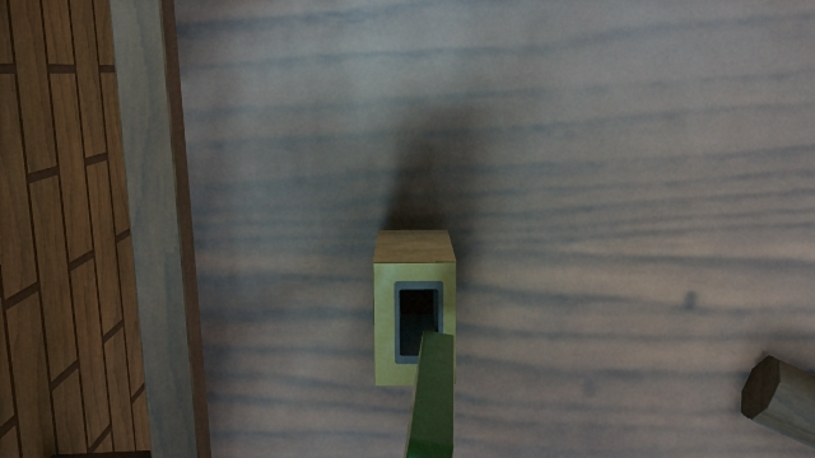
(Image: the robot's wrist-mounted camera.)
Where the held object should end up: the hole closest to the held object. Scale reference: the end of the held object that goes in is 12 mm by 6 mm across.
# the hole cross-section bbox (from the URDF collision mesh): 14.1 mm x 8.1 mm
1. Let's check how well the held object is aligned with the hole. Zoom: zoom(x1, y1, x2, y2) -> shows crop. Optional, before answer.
zoom(320, 258, 520, 458)
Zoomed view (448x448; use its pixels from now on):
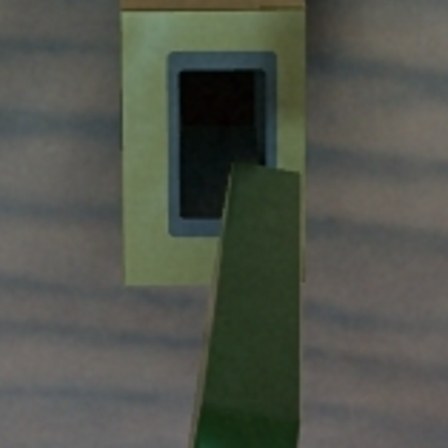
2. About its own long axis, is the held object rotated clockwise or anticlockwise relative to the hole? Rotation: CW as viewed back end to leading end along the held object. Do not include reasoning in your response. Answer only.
clockwise
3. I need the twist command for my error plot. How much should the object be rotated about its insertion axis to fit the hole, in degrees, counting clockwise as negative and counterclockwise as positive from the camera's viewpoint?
10°
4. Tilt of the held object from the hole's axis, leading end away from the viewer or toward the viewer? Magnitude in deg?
away, 1 deg
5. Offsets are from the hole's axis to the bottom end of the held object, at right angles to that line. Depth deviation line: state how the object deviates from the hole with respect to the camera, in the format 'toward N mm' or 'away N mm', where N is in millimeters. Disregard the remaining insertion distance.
away 4 mm
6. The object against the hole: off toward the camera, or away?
away
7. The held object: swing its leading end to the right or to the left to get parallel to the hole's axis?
left
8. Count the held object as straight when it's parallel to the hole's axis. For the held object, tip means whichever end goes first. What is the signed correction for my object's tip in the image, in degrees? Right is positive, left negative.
-3°
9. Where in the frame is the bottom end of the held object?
[256, 226]
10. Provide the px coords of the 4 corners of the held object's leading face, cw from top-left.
[231, 164], [300, 176], [280, 288], [212, 276]
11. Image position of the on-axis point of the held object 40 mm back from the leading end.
[243, 389]
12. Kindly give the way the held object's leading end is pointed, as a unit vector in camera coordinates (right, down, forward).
[0.05, -0.14, 0.99]
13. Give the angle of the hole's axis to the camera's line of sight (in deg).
15 deg
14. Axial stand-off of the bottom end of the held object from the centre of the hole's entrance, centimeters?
Unclear when looking along the axis: about 0.6 to 2.7 cm. A side view would settle it.
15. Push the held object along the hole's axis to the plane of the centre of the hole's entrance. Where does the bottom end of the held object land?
[251, 184]
